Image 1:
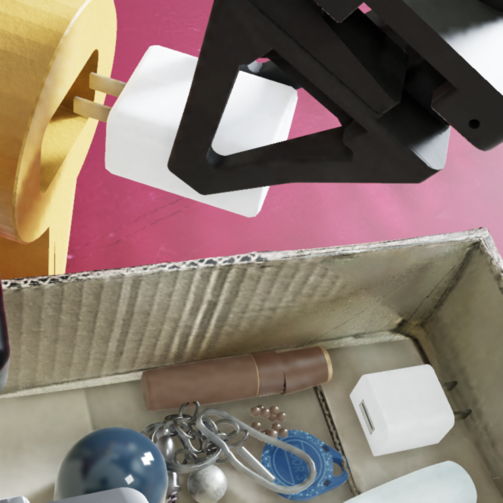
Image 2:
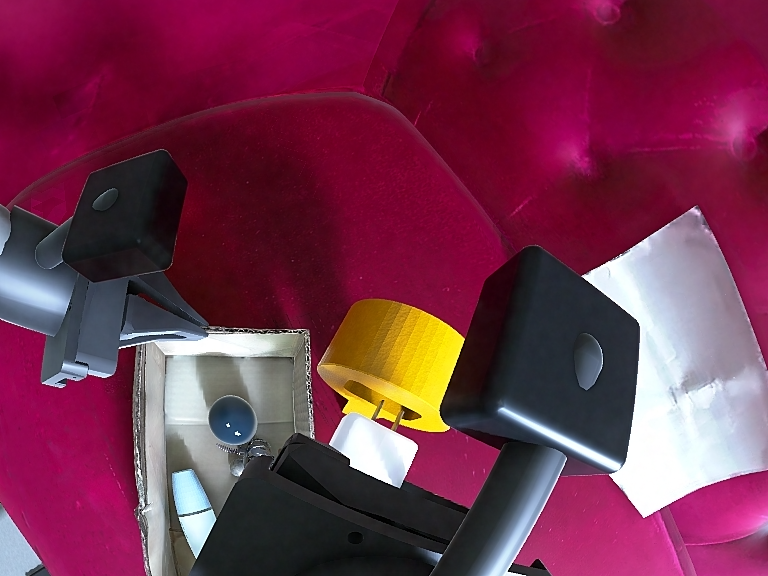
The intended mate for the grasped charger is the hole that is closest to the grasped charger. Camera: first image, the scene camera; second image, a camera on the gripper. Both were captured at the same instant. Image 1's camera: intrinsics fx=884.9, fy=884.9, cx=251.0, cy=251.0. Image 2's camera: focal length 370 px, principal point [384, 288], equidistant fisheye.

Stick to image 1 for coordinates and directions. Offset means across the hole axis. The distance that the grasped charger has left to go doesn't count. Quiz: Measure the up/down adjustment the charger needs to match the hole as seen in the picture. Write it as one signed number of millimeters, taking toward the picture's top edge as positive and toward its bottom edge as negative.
-9.9 mm

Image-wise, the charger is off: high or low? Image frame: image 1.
High

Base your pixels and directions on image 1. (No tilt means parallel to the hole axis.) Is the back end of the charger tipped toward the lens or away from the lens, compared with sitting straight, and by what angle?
Toward the lens, 3°

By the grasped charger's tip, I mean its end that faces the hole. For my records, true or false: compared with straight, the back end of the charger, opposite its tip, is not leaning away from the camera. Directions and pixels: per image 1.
True

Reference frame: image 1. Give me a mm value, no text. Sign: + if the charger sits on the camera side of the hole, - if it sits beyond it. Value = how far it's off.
3.2

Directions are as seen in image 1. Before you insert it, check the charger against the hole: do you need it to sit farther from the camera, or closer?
Farther

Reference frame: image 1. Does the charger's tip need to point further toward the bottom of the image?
No

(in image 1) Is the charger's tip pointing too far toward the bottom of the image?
Yes
